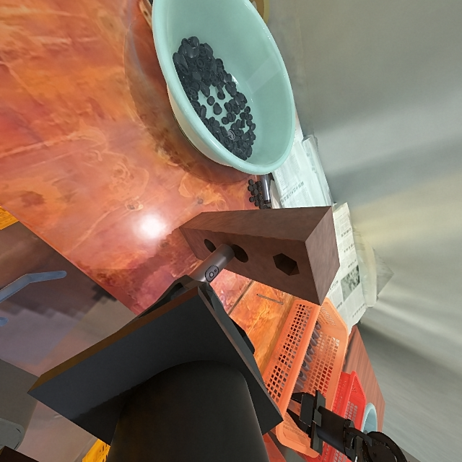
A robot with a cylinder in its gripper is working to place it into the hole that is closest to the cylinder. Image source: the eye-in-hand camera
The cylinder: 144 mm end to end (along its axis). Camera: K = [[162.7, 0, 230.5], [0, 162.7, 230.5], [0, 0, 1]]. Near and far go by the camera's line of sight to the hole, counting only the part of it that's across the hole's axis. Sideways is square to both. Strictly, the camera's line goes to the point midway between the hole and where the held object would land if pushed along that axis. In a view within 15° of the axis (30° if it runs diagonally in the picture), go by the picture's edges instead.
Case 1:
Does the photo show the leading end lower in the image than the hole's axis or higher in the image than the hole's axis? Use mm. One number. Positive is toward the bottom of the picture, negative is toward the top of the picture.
-12.1
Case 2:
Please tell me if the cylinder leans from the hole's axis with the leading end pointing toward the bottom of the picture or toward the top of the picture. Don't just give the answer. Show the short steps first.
Leading end at (227, 251)
30 mm back along its center line: (211, 267)
If it were straight, that would be at (209, 266)
The difference has a component of 1.5 px toward the bottom of the picture
At about 0.87 px/mm, that's 1.5 / 0.87 = 1.7 mm
Its tail end leans asin(1.7 / 30) = 3° that way, so its leading end points toward the top of the picture
Final answer: up
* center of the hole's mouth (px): (239, 253)
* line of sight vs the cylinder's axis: 58 deg
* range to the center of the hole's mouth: 19.9 cm
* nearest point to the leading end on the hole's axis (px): (236, 256)
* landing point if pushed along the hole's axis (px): (229, 248)
